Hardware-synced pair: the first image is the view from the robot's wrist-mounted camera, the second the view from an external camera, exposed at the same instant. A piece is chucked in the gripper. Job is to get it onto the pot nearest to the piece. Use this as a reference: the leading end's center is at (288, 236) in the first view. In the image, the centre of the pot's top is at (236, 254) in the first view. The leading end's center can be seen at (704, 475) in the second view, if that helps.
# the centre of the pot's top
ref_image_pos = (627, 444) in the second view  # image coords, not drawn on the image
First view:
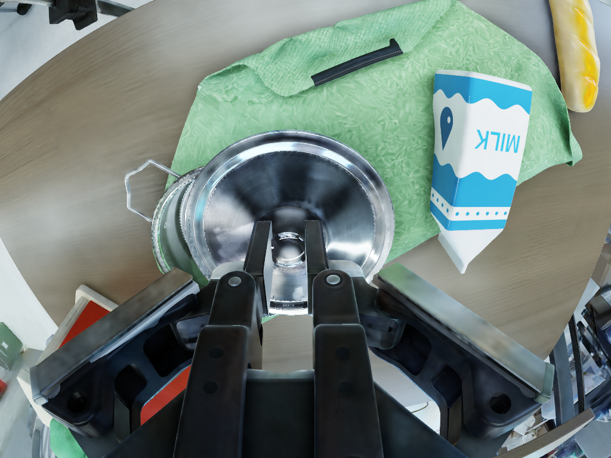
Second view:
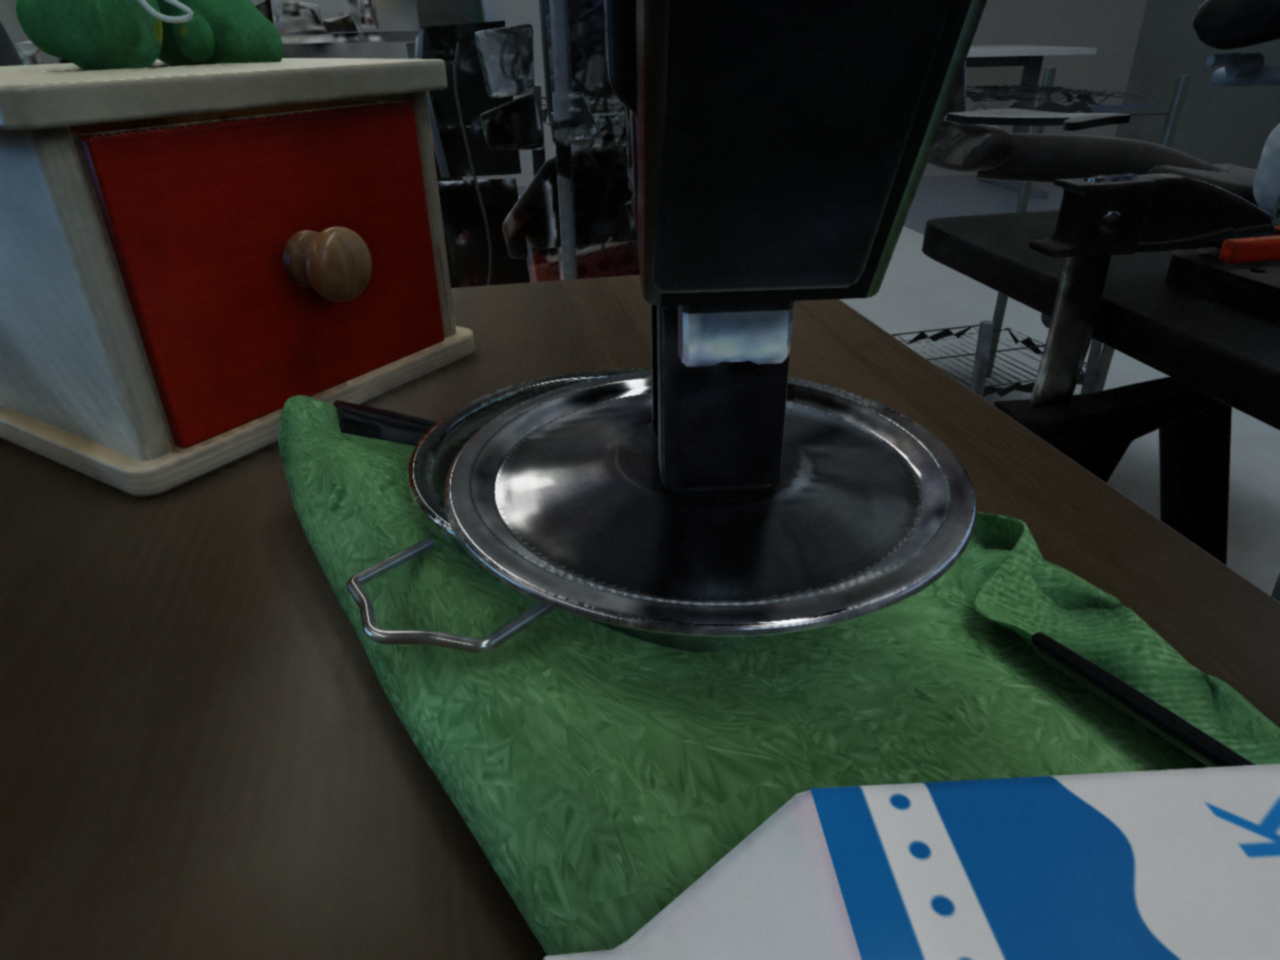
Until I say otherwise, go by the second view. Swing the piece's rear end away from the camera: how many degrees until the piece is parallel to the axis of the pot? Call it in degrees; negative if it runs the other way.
+1
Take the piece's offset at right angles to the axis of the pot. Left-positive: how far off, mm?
-16 mm
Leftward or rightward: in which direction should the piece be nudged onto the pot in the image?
Leftward
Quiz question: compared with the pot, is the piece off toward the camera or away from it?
Toward it
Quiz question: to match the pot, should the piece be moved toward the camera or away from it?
Away from it
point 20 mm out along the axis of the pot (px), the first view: (228, 278)
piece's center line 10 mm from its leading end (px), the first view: (288, 248)
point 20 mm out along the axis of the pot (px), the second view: (625, 361)
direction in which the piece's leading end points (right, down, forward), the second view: [0.01, 0.87, 0.49]
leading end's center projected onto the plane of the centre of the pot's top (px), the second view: (704, 504)
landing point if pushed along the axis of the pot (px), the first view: (289, 229)
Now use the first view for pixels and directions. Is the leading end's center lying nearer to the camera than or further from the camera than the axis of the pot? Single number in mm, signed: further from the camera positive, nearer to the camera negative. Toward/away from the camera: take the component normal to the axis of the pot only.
-21
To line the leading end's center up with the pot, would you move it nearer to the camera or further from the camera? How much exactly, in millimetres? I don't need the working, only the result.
further, 21 mm
